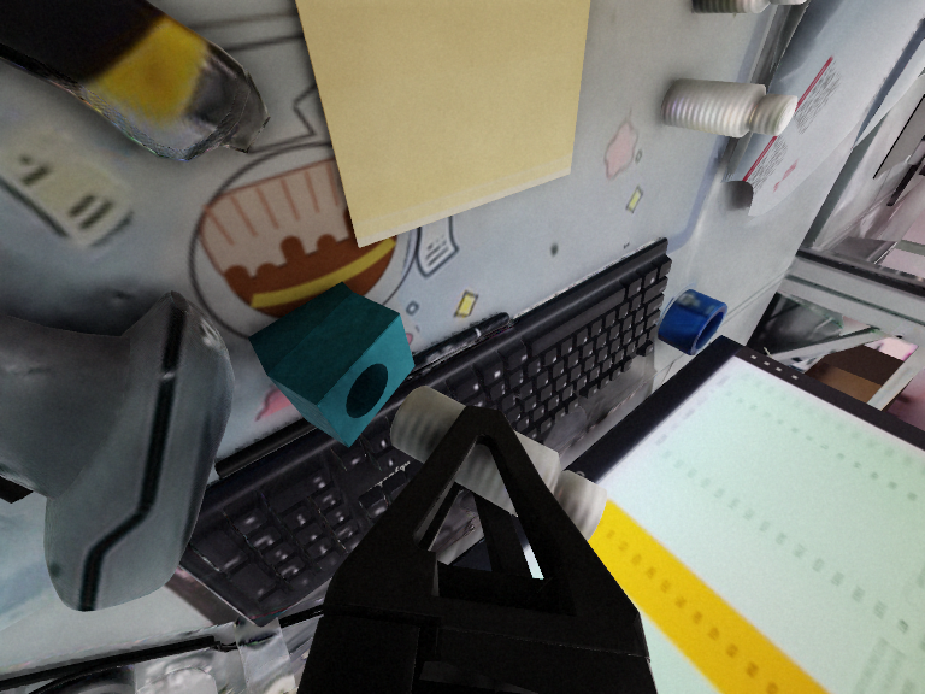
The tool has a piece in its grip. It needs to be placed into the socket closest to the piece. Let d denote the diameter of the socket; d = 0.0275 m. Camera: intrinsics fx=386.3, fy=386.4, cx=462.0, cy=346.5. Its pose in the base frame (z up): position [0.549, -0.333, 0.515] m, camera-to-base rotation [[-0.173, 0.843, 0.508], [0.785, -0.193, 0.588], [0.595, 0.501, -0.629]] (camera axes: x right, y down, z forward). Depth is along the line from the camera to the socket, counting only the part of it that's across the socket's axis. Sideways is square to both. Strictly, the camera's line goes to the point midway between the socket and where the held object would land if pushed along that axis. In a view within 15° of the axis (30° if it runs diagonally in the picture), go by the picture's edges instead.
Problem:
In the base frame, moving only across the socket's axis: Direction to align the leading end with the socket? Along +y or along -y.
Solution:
+y
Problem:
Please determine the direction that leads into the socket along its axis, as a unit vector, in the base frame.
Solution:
[-0.01, -0.38, -0.92]
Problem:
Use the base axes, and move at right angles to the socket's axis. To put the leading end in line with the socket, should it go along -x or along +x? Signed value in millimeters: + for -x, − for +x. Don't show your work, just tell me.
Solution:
-9
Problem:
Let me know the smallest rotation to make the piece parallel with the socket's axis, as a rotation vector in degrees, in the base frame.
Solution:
[5, -3, 1]
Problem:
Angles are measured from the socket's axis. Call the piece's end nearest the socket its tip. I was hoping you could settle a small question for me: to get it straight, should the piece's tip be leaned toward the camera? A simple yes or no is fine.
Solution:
No
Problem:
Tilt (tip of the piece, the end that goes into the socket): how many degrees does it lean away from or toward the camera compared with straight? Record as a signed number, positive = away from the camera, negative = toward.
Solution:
-6.0°
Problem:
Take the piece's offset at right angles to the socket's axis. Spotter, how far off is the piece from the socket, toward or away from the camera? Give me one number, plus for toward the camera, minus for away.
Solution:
+12 mm
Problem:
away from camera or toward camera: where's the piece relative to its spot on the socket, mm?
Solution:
toward camera, 12 mm
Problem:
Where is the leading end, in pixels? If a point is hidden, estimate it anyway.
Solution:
(406, 413)
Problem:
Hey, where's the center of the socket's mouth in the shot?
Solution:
(368, 390)
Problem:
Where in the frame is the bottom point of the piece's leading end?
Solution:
(390, 442)
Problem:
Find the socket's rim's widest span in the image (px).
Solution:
62 px
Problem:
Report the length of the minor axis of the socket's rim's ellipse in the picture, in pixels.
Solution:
31 px
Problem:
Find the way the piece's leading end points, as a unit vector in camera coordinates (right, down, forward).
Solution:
[-0.88, -0.41, 0.25]
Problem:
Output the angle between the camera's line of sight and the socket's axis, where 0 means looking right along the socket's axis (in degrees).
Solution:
60.1 degrees
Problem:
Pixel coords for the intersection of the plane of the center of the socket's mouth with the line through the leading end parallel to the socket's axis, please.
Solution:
(355, 384)
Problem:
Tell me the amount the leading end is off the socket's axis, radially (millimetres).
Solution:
12 mm
